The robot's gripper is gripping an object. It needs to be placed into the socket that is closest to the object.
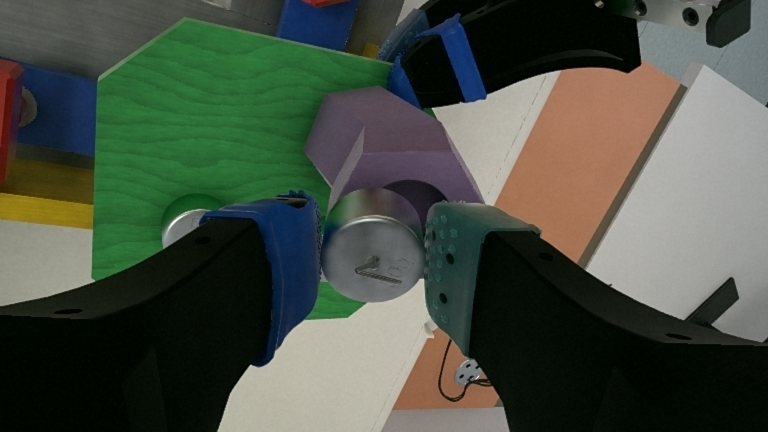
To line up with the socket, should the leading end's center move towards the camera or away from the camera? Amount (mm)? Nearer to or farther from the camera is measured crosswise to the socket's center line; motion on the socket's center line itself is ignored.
4.8 mm away
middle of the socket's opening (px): (408,220)
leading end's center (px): (373,229)
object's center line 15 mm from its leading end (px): (373,263)
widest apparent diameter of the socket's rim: 89 px
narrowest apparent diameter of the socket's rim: 78 px
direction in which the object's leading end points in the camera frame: [-0.02, -0.49, 0.87]
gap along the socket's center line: 13.0 mm
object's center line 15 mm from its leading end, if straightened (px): (372,261)
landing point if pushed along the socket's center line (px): (373,207)
